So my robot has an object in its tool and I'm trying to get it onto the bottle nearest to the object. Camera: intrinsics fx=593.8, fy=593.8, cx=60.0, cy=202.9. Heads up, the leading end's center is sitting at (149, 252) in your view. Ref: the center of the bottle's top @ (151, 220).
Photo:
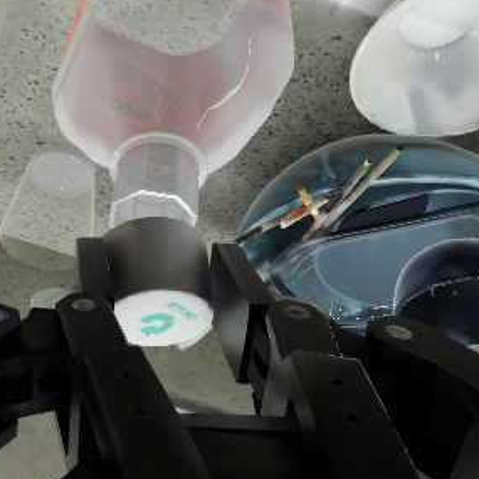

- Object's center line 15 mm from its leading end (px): (154, 294)
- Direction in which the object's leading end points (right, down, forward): [0.02, -0.74, 0.67]
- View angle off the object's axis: 52.7 degrees
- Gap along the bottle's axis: 12 mm
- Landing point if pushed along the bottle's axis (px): (152, 221)
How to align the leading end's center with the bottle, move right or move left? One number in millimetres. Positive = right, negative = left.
0
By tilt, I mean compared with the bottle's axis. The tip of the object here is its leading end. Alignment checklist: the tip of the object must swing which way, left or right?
right
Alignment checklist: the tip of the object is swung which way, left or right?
left
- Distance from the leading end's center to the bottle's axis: 0 mm
